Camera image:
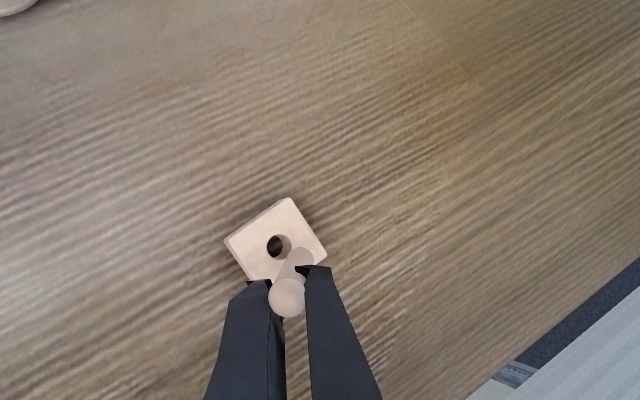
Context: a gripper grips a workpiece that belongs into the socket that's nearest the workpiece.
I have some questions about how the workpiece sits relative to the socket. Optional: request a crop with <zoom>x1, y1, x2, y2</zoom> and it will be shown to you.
<zoom>260, 200, 420, 360</zoom>
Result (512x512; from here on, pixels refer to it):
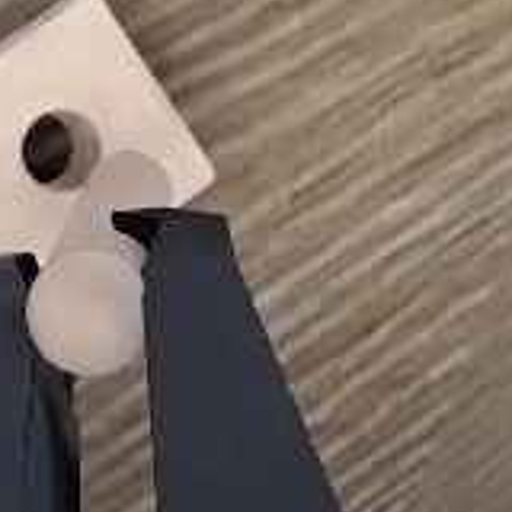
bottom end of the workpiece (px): (129, 193)
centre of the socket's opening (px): (62, 150)
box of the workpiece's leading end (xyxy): [85, 150, 172, 237]
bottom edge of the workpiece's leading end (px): (129, 237)
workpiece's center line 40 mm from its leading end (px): (94, 277)
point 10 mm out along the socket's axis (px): (82, 152)
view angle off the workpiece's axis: 10°
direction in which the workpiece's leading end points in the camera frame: [0.02, -0.03, 1.00]
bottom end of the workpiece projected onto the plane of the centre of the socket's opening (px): (58, 181)
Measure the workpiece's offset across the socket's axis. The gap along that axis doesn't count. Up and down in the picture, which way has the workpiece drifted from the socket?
Down
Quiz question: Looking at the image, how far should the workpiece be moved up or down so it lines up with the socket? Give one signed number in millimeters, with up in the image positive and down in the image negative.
+3.7 mm
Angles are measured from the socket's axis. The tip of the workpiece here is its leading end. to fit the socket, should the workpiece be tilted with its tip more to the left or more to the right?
left
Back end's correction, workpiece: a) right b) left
a
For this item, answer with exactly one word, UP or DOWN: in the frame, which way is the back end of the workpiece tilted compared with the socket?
DOWN
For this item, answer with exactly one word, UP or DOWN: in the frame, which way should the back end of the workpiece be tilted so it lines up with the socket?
UP
